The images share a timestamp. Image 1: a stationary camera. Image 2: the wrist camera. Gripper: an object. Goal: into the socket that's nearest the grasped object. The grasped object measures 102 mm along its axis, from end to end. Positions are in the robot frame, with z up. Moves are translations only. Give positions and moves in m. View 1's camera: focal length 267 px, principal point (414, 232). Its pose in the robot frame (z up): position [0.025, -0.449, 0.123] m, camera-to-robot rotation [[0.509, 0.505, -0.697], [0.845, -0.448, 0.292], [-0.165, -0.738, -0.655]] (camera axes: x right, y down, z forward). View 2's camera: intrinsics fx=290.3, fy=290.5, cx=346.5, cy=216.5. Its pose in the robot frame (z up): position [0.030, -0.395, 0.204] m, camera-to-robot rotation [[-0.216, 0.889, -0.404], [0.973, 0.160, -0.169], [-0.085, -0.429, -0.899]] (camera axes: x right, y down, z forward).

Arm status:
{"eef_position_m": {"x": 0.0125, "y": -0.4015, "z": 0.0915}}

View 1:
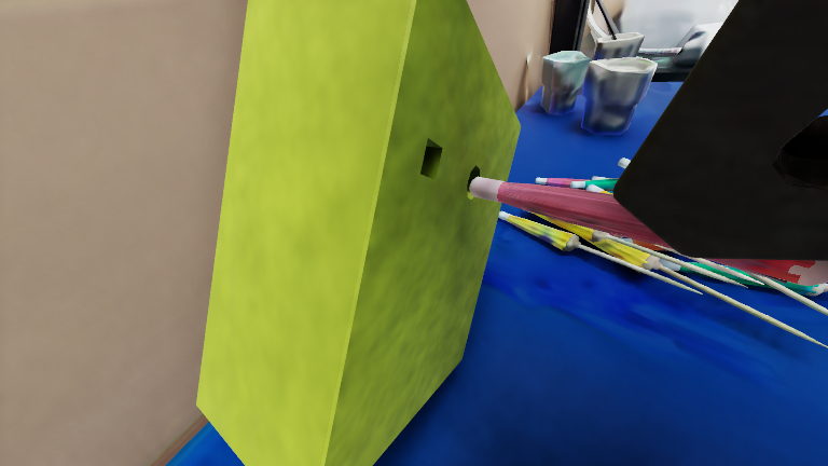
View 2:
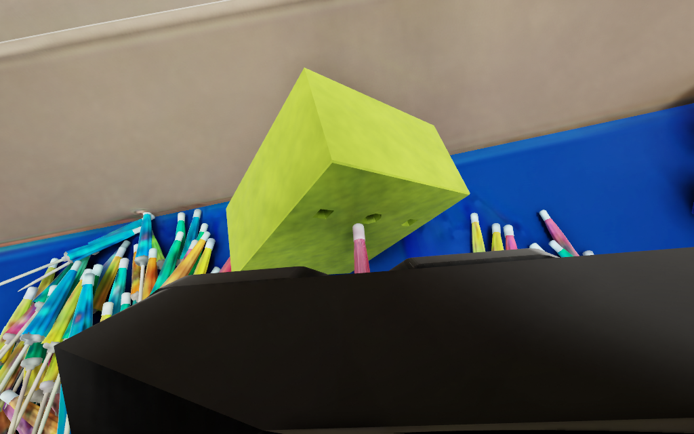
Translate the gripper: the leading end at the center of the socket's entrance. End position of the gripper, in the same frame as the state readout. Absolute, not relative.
{"x": 0.0068, "y": -0.3963, "z": 0.0876}
